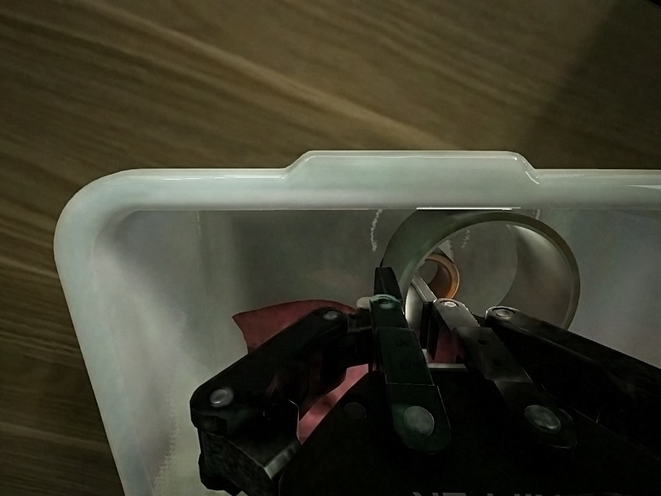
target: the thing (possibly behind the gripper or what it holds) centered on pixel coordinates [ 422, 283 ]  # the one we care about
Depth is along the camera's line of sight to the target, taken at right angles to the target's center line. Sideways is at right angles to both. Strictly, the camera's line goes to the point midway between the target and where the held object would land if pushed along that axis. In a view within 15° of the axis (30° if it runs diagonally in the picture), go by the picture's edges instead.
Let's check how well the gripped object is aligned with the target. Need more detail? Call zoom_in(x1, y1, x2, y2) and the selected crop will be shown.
zoom_in(290, 120, 550, 380)
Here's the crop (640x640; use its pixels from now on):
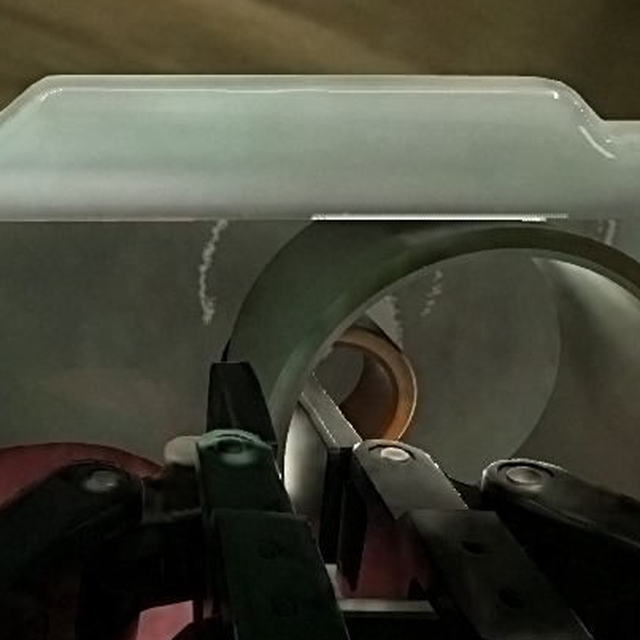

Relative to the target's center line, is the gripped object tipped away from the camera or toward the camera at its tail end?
Toward

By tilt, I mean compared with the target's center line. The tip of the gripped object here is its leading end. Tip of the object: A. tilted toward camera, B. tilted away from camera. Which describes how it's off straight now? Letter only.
B

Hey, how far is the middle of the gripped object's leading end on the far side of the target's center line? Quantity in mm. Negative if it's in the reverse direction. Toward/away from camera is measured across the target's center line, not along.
-2.5

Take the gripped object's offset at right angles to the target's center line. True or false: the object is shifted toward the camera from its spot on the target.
True
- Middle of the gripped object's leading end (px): (401, 368)
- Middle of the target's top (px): (325, 403)
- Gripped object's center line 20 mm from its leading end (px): (433, 401)
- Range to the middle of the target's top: 22.0 cm
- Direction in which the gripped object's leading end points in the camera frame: [0.01, -0.30, 0.95]
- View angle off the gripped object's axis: 28.7°
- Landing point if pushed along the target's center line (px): (386, 351)
